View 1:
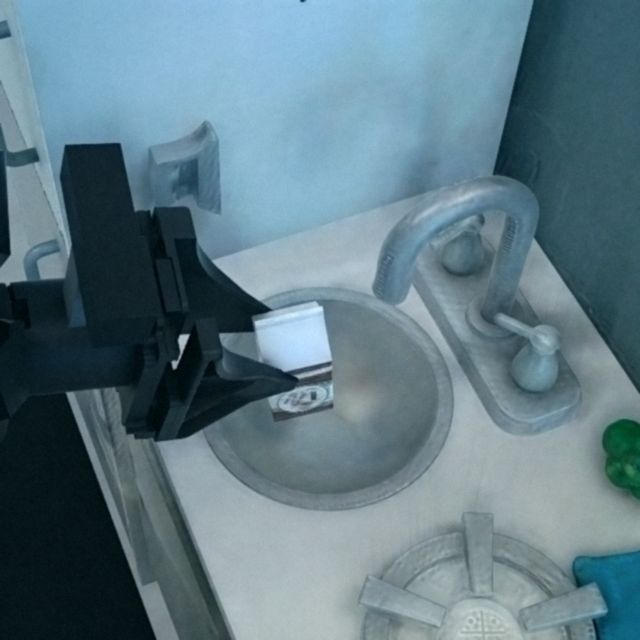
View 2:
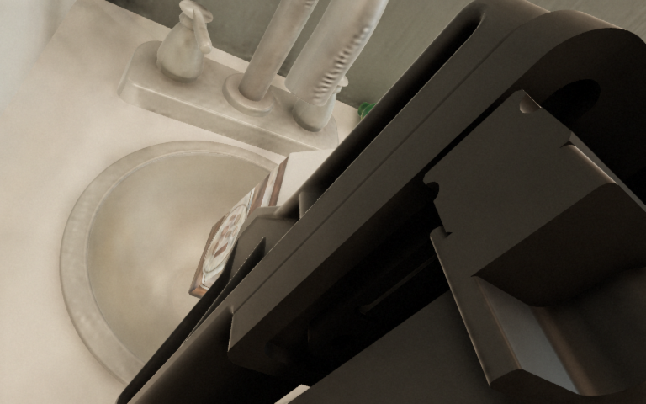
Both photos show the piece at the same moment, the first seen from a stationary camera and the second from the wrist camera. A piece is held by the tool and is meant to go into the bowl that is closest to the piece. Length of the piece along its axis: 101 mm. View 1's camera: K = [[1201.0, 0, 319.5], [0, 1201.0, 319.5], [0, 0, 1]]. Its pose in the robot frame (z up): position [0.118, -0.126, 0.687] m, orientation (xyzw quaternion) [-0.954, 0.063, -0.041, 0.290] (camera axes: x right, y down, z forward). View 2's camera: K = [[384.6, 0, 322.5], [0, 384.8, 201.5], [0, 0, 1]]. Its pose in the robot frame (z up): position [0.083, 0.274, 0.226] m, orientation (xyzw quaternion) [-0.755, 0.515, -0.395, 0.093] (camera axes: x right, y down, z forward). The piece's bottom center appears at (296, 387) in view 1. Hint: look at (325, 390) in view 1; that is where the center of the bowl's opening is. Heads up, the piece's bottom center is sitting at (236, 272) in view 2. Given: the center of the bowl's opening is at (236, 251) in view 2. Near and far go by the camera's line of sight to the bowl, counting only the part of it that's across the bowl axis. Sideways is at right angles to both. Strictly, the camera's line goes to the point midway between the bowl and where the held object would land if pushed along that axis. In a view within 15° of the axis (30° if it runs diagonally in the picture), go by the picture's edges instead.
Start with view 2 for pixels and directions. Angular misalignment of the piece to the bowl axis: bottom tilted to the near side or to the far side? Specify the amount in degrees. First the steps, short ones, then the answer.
Bottom at (236, 272)
10 mm back along its center line: (245, 265)
If it were straight, that would be at (243, 263)
The difference has a component of 0.9 px to the near side
At about 1.8 px/mm, that's 0.9 / 1.8 = 0.5 mm
Its top leans asin(0.5 / 10) = 3° that way, so its bottom points to the far side
Answer: far side, 3°
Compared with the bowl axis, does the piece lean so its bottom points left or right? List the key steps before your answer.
Bottom at (236, 272)
10 mm back along its center line: (245, 265)
If it were straight, that would be at (243, 263)
The difference has a component of 3.3 px right
At about 2.1 px/mm, that's 3.3 / 2.1 = 1.6 mm
Its top leans asin(1.6 / 10) = 9° that way, so its bottom points left
Answer: left
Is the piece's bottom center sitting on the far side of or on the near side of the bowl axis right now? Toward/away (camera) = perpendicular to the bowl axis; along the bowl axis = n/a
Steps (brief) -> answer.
View 2: bottom at (236, 272), bowl at (236, 251)
View 1: bottom at (296, 387), bowl at (325, 390)
Let g be the gap along the axis, d the offset away from view 2's camera, and s the offset to the right in view 2
s ≈ 6.6 mm
In view 2 it looks -8.1 mm out along the axis: 0.56 g + 0.83 d - 0.02 s = -8.1
In view 1 it looks -17.7 mm across the axis (right is positive): 1.0 d - 0.03 s = -17.7
Solving: g = 11.7 mm, d = -17.5 mm
Answer: near side
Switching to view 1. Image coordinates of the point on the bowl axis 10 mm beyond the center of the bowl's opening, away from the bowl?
(326, 382)
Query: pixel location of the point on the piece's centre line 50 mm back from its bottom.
(293, 353)
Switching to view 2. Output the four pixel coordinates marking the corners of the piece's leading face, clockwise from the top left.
(213, 224), (276, 254), (260, 321), (187, 294)
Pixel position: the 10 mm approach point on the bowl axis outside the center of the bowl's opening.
(242, 242)
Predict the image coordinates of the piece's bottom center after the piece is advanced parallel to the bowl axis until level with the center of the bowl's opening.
(228, 281)
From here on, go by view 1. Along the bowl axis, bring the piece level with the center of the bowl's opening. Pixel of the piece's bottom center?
(296, 396)
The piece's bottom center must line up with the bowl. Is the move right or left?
right
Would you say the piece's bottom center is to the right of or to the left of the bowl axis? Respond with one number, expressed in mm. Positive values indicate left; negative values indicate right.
17.8
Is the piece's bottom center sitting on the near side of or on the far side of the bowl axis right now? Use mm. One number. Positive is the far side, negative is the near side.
-5.6
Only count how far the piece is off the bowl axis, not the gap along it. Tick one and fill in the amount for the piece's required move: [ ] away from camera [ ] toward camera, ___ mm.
Away from camera, 5.6 mm
